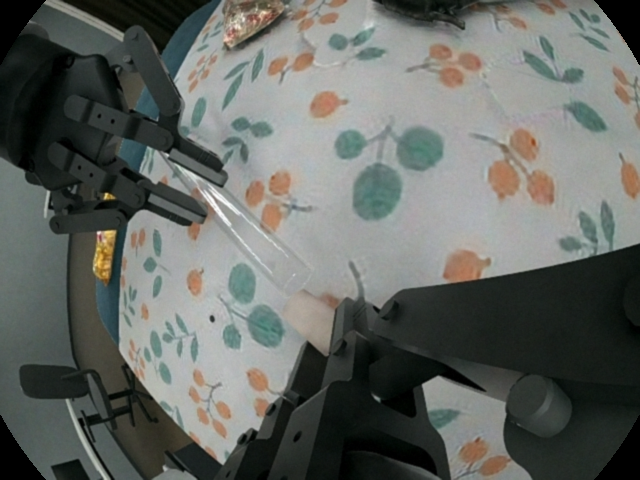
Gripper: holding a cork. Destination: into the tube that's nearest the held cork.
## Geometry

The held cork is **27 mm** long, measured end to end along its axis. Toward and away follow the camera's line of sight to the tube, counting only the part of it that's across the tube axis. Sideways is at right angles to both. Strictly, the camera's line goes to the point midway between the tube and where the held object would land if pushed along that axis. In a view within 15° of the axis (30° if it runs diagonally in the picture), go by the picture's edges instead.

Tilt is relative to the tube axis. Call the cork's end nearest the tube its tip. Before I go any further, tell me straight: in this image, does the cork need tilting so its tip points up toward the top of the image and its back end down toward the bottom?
Yes
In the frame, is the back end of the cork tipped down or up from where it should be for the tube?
up
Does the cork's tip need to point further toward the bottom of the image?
No
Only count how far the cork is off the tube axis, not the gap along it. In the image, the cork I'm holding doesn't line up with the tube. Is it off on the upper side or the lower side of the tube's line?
lower
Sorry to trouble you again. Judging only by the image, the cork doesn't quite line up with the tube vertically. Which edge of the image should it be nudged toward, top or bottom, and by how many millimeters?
Top, 8 mm
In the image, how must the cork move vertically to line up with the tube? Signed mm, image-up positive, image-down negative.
+8 mm
